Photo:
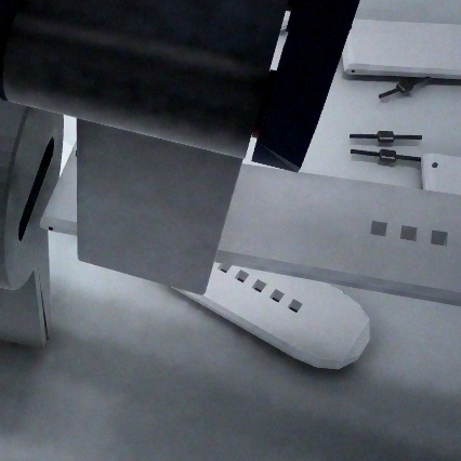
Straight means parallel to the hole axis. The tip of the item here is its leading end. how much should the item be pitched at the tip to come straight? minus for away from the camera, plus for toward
+7°

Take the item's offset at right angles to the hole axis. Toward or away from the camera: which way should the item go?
Toward the camera

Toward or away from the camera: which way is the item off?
Away from the camera

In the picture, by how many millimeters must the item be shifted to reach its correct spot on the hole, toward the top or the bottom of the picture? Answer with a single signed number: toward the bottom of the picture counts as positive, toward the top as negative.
+1.4 mm

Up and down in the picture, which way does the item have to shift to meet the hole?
Down

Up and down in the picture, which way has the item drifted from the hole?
Up
